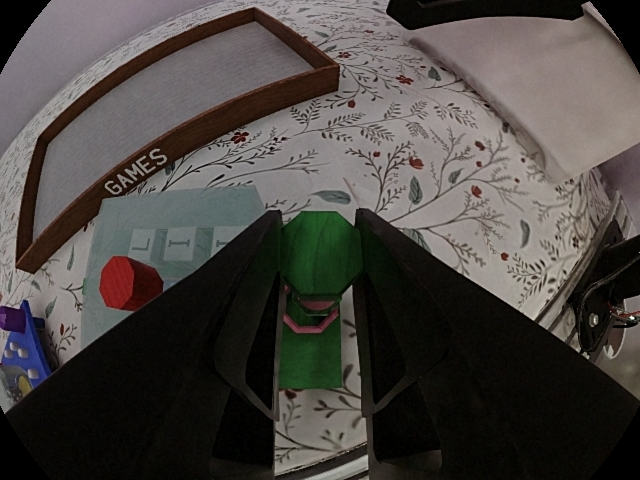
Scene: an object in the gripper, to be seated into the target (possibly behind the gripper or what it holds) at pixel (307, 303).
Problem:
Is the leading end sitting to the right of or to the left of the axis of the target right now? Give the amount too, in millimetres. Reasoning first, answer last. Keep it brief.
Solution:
Leading end at (317, 293), target at (307, 303)
Gap along the axis ≈ 12.8 mm
Pushed straight in, it lands at (317, 296)
Its miss has a component of 9.3 px to the right
Scale that way ≈ 1.87 px/mm
Offset = 9.3 / 1.87 = 5.0 mm
Answer: 5.0 mm right

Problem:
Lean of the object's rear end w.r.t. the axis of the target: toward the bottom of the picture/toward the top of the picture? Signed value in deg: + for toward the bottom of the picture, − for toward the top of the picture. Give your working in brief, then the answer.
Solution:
Leading end at (317, 293)
50 mm back along its center line: (318, 265)
If it were straight, that would be at (317, 275)
The difference has a component of 10.4 px toward the top of the picture
At about 3.37 px/mm, that's 10.4 / 3.37 = 3.1 mm
Its rear end leans asin(3.1 / 50) = 4° that way, so its leading end points toward the bottom of the picture
Answer: -4

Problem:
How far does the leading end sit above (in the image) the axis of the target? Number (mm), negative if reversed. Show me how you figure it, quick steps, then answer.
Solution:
Leading end at (317, 293), target at (307, 303)
Gap along the axis ≈ 12.8 mm
Pushed straight in, it lands at (317, 296)
Its miss has a component of 7.2 px toward the top of the picture
Scale that way ≈ 1.85 px/mm
Offset = 7.2 / 1.85 = 3.9 mm
Answer: +3.9
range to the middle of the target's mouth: 13.4 cm
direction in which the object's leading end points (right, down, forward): [-0.02, 0.37, 0.93]
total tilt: 4°
